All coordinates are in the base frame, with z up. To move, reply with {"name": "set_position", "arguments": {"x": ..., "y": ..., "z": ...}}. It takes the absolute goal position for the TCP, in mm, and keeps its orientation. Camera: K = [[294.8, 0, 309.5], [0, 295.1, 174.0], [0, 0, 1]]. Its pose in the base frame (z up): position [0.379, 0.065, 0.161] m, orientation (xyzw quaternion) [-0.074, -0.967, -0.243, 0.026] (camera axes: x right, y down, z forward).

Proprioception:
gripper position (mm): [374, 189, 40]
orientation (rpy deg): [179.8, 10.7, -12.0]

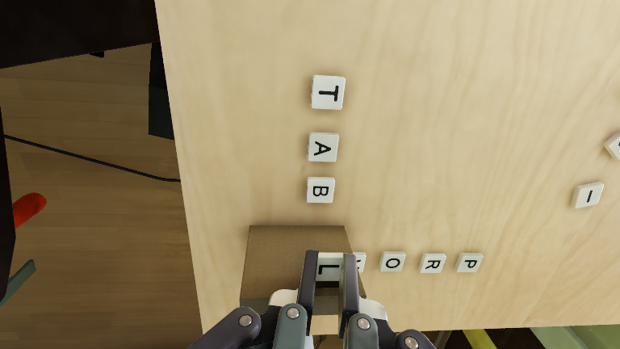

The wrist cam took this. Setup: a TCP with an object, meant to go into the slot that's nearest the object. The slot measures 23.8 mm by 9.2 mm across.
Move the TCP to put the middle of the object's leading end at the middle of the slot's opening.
{"name": "set_position", "arguments": {"x": 376, "y": 191, "z": 40}}

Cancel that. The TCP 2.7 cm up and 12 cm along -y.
{"name": "set_position", "arguments": {"x": 374, "y": 69, "z": 67}}
